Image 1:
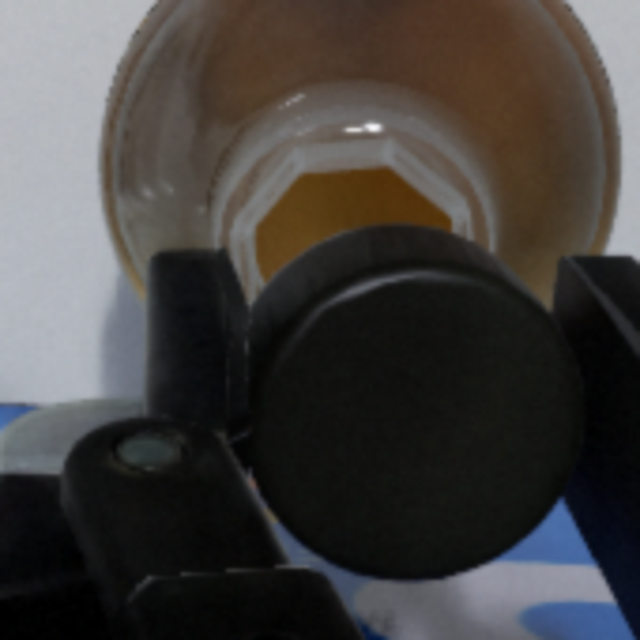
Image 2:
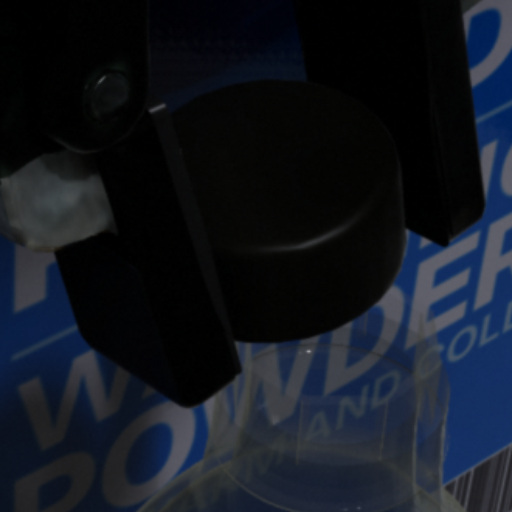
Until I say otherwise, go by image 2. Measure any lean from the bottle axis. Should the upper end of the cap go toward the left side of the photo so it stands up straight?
No
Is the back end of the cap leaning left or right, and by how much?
Left, 8°
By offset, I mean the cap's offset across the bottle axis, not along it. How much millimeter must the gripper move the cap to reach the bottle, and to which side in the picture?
8.3 mm to the right
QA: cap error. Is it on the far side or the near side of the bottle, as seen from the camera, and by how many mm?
Far side, 3.0 mm
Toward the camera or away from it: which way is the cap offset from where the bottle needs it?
Away
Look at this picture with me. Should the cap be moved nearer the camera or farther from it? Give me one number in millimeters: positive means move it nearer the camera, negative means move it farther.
+3.0 mm
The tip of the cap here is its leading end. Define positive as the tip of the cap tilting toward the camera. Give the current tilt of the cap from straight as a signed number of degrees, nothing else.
-6
